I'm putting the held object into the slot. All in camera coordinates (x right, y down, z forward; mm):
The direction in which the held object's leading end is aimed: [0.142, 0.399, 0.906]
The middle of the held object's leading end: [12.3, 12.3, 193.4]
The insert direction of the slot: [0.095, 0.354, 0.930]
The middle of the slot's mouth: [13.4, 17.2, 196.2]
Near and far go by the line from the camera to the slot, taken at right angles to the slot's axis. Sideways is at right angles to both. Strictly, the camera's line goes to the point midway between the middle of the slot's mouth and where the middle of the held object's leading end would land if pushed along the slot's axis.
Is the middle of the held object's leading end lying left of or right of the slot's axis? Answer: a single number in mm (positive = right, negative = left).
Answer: 0
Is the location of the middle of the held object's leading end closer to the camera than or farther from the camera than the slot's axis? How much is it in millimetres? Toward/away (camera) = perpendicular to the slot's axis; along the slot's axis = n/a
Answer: farther, 4 mm
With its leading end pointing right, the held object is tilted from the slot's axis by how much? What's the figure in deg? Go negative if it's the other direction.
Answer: 2
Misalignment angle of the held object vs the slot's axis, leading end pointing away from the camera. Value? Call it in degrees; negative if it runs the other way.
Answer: -3
